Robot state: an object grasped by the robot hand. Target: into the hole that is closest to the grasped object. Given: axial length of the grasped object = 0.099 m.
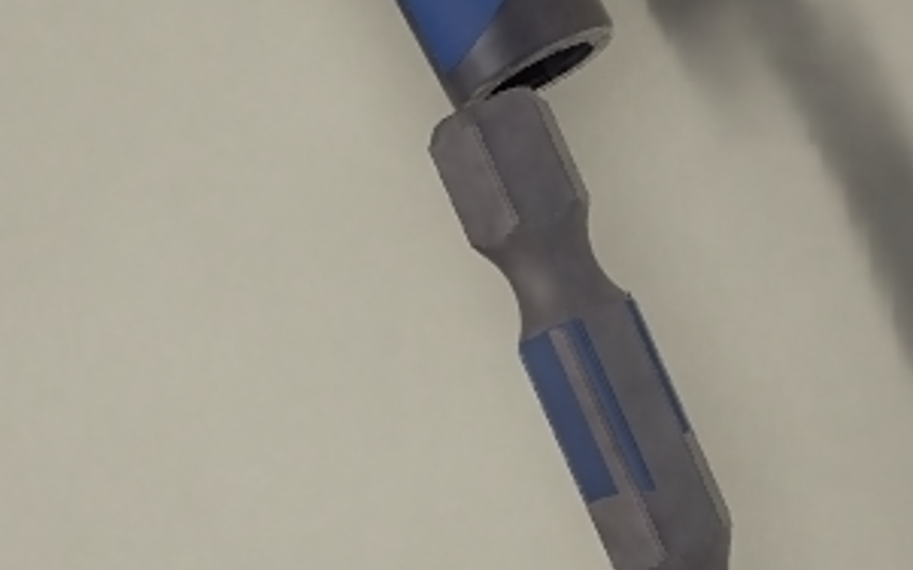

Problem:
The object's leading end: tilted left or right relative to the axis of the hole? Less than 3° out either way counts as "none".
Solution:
right
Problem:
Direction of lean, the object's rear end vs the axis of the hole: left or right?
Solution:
left
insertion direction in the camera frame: [-0.48, -0.87, 0.08]
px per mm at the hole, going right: 17.6
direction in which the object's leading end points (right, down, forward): [-0.40, -0.91, 0.01]
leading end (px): (480, 106)
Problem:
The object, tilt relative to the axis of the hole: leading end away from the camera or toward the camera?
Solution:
toward
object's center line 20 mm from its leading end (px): (632, 451)
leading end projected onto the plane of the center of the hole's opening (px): (465, 80)
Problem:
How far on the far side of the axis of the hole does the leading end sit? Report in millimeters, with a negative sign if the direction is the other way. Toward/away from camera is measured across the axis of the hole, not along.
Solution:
-8.5
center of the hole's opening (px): (539, 74)
